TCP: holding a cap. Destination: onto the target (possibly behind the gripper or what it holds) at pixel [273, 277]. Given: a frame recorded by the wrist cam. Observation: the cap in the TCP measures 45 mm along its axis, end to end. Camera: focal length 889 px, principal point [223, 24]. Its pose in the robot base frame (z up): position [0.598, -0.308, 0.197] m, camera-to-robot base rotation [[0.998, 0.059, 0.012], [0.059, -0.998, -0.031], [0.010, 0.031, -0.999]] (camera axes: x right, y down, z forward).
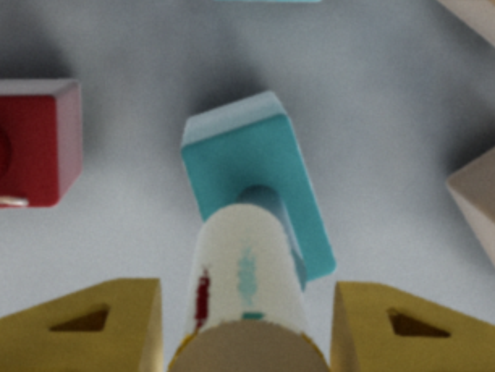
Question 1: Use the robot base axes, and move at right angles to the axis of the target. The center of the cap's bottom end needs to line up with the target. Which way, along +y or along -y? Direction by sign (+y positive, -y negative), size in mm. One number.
-4.1
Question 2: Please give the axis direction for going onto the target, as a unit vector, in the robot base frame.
[0.00, 0.00, -1.00]
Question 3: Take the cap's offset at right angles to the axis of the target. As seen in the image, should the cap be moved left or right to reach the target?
Right
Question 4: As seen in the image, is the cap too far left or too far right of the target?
Too far left
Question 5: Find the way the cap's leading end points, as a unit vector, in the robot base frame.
[0.02, 0.01, -1.00]
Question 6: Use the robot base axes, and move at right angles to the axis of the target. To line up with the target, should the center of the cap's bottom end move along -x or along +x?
+x
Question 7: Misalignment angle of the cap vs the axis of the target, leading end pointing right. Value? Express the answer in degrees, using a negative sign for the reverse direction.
1
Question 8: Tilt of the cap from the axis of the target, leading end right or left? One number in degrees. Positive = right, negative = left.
1
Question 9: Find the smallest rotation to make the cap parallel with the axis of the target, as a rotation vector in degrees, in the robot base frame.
[-1, 1, 0]
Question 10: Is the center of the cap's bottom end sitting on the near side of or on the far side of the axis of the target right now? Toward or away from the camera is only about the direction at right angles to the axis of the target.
near side
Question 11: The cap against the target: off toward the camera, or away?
toward the camera
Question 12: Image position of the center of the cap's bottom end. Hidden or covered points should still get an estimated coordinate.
[242, 249]
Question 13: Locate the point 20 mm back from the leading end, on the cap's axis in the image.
[244, 302]
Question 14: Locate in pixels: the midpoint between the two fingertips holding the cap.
[247, 310]
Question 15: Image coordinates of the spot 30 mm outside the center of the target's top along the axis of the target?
[292, 369]
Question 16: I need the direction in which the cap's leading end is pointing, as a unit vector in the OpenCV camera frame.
[0.01, -0.04, 1.00]
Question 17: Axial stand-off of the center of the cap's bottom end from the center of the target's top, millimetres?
1.8 mm
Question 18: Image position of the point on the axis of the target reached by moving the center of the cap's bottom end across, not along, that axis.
[274, 281]
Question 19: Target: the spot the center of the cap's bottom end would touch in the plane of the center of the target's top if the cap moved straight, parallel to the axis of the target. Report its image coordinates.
[242, 245]
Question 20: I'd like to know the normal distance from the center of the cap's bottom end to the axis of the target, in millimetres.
6.1 mm
